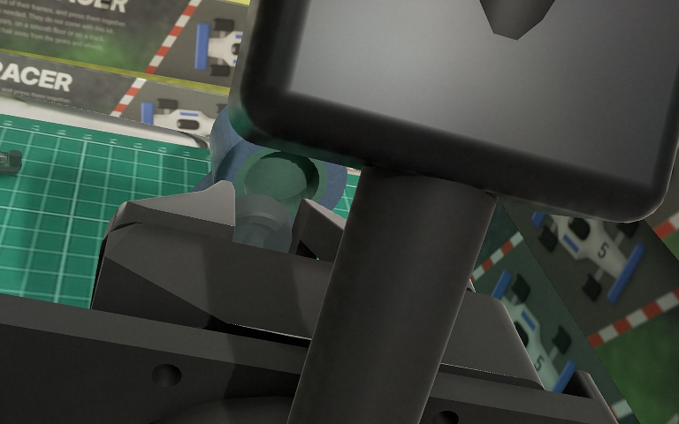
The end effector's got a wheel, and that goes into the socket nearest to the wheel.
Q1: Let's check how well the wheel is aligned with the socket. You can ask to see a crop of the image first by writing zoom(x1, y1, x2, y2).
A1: zoom(160, 90, 430, 360)
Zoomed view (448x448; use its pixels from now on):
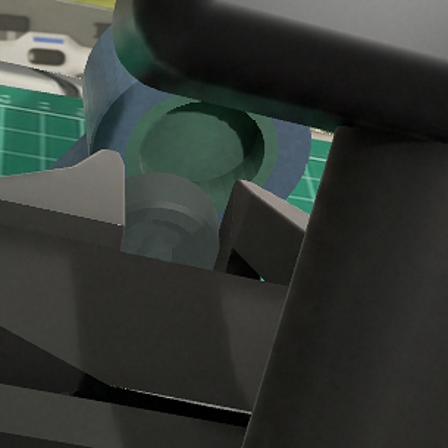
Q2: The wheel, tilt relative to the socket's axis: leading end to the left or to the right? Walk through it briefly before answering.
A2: Leading end at (157, 223)
10 mm back along its center line: (156, 254)
If it were straight, that would be at (163, 260)
The difference has a component of 5.6 px to the left
At about 6.06 px/mm, that's 5.6 / 6.06 = 0.9 mm
Its rear end leans asin(0.9 / 10) = 5° that way, so its leading end points to the right
Answer: right
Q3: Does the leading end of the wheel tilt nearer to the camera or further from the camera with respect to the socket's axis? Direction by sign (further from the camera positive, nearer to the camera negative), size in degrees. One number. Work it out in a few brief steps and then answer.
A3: If it were straight, the wheel would be seen about 39° from end-on
It's seen about 32° from end-on
Its rear end leans 39 - 32 = 7° nearer to the camera, so its leading end points further from the camera
Answer: 7
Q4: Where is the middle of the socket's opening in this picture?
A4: (202, 154)
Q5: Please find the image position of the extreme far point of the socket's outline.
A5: (211, 203)
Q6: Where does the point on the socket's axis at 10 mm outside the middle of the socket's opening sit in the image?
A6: (209, 185)
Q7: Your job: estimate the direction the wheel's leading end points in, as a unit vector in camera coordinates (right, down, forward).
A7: [-0.09, -0.51, 0.85]
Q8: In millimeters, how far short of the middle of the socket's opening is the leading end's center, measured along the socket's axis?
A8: 21.1 mm
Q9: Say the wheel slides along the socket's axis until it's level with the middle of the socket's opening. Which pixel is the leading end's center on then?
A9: (145, 153)
